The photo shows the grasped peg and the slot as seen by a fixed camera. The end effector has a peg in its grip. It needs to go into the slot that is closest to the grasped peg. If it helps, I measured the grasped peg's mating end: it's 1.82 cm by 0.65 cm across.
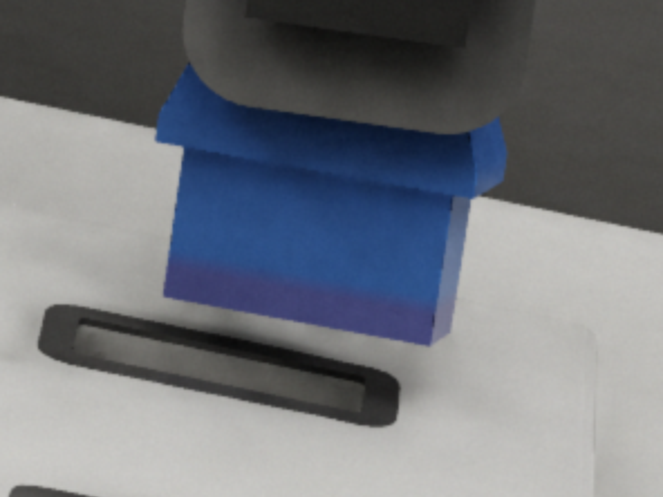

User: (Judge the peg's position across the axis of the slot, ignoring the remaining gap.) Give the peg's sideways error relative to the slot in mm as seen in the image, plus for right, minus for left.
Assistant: +4.9 mm
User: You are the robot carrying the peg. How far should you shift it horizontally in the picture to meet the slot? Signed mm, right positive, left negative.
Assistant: -4.9 mm
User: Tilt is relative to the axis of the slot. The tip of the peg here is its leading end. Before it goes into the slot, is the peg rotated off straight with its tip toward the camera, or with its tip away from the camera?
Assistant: It's rotated with its tip toward the camera.
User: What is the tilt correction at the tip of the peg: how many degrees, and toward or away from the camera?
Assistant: 8.3° away from the camera
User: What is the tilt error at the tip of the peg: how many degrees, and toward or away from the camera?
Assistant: 8.3° toward the camera
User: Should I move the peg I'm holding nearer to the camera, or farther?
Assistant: I should move it nearer.
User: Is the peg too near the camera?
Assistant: No
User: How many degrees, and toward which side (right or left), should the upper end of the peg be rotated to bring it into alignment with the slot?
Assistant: 3.6° to the right
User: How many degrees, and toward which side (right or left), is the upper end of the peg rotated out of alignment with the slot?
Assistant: 3.6° to the left
